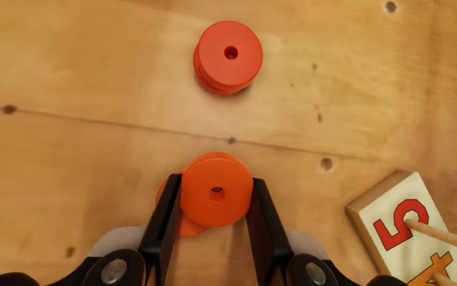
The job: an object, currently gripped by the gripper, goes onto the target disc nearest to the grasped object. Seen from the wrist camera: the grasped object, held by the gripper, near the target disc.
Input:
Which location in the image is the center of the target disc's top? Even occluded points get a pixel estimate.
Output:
[189, 203]
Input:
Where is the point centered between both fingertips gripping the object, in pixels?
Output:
[216, 189]
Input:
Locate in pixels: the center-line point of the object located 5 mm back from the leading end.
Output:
[216, 190]
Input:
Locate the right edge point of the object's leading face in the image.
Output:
[251, 184]
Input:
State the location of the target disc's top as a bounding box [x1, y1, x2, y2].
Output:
[154, 170, 221, 237]
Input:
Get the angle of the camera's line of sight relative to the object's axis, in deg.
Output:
27°
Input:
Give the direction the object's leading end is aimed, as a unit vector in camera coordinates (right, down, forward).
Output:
[-0.09, -0.23, 0.97]
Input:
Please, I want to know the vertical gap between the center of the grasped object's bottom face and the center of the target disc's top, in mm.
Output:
12.6 mm
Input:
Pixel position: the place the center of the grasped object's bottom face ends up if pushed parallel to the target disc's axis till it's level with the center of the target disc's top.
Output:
[215, 180]
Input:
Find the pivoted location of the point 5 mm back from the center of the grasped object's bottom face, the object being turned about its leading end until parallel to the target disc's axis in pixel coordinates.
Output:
[217, 187]
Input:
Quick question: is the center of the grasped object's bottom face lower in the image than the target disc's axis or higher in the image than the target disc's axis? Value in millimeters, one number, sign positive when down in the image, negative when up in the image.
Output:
-12.8
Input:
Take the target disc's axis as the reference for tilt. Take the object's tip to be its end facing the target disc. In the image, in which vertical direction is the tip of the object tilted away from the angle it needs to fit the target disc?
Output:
Up
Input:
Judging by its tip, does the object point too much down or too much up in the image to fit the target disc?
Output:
up
